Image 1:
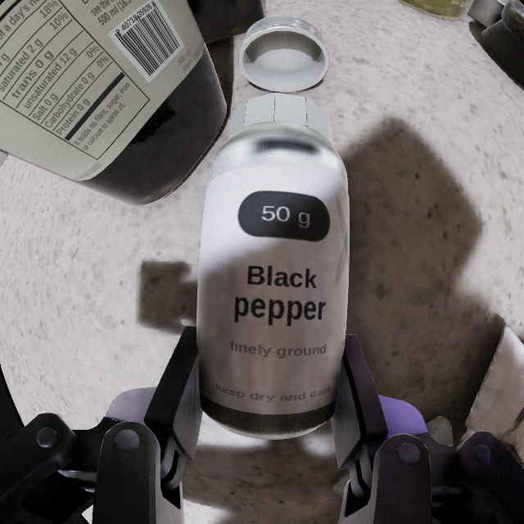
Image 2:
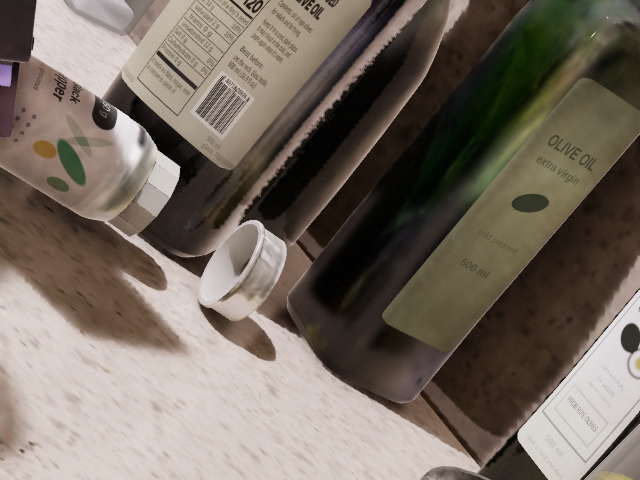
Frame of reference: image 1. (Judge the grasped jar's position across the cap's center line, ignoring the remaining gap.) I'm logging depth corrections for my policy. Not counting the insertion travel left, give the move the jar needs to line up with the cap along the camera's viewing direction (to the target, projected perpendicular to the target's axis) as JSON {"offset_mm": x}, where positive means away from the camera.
{"offset_mm": 2}
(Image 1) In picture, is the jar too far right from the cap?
No
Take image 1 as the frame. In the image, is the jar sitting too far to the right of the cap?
No
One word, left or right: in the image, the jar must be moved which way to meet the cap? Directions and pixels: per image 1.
right
